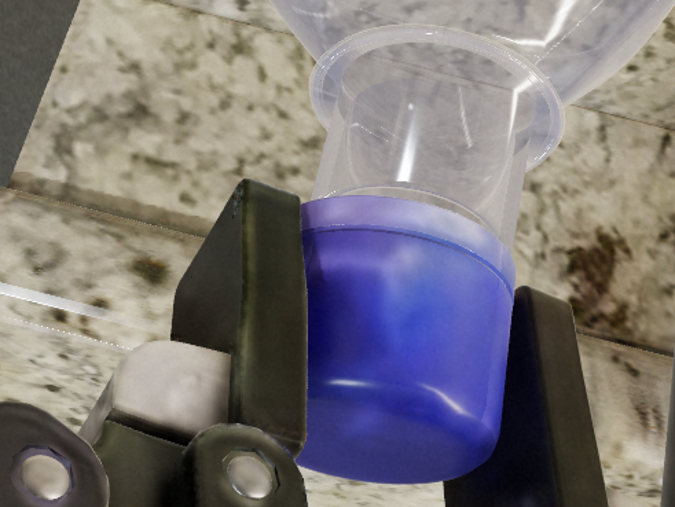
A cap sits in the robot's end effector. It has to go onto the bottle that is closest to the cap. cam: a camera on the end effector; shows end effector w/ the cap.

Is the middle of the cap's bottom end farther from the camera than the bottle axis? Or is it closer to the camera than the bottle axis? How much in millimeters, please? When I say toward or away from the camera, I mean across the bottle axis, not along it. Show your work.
Leading end at (387,260), bottle at (408,237)
Gap along the axis ≈ 3.9 mm
Pushed straight on, it lands at (393,233)
Its miss has a component of 1.1 px closer to the camera
Scale that way ≈ 4.07 px/mm
Offset = 1.1 / 4.07 = 0.3 mm
=> closer, 0.3 mm
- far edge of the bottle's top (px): (397,284)
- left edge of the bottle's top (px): (306,215)
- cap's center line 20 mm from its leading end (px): (366,415)
